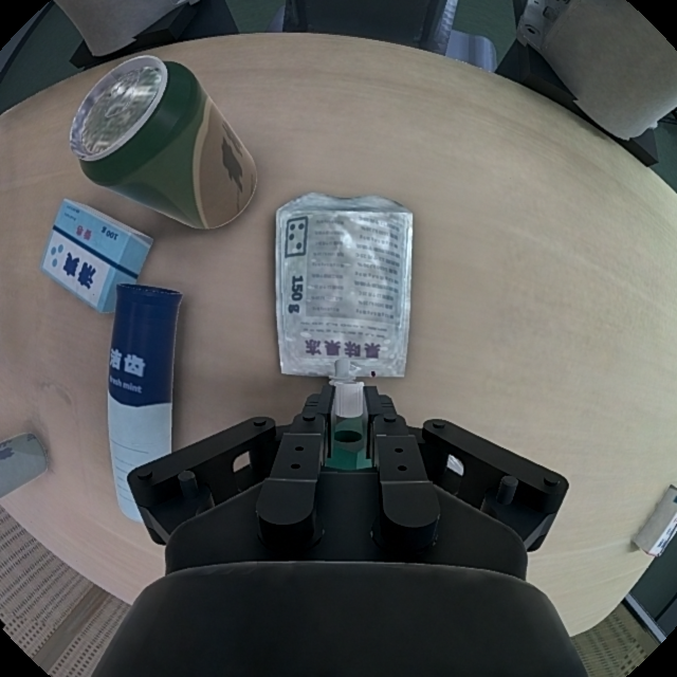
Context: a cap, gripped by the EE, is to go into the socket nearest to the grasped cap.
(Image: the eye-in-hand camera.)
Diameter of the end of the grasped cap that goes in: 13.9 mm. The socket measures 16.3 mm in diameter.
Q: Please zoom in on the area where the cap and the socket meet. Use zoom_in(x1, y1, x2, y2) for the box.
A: zoom_in(270, 350, 390, 470)
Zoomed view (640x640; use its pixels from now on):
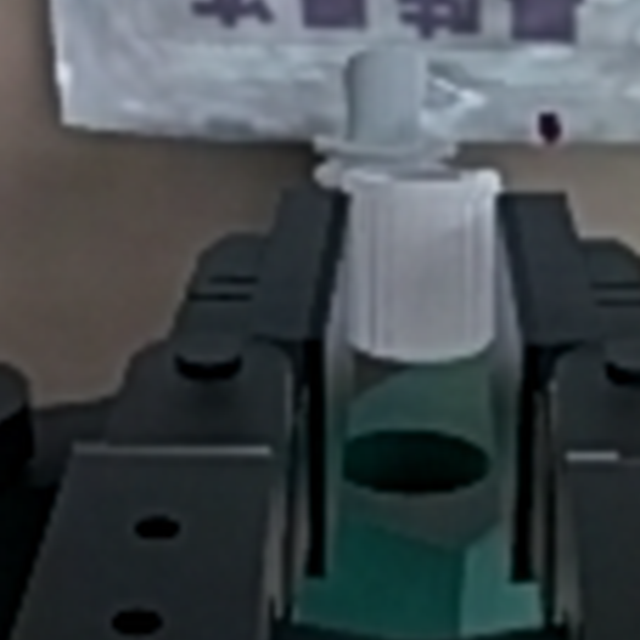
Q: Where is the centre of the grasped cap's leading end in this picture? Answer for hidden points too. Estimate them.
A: (419, 349)
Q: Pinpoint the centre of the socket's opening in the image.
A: (411, 460)
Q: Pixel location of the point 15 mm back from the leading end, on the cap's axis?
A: (421, 195)
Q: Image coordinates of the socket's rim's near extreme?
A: (409, 496)
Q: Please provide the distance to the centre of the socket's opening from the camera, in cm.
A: 16.7 cm
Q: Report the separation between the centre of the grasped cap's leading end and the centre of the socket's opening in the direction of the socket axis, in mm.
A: 13.5 mm
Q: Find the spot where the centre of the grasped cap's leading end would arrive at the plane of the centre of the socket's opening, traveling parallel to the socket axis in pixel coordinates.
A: (414, 475)
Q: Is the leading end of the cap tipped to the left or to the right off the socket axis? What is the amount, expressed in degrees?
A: Right, 1°
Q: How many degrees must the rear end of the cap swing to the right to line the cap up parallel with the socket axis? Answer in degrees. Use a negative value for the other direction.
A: 1
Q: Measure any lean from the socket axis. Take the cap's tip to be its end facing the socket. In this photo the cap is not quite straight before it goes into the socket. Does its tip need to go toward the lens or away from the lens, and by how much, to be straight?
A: Away from the lens, 10°
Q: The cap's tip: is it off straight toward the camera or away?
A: Toward, by 10°.
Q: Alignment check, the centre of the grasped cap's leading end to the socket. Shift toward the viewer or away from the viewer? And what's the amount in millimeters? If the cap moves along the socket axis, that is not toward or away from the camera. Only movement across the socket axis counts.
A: Away, 3.5 mm
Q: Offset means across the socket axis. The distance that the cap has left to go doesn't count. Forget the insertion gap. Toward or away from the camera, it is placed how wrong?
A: Too much toward the camera
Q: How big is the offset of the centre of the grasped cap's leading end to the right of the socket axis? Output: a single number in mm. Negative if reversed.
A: 0.4
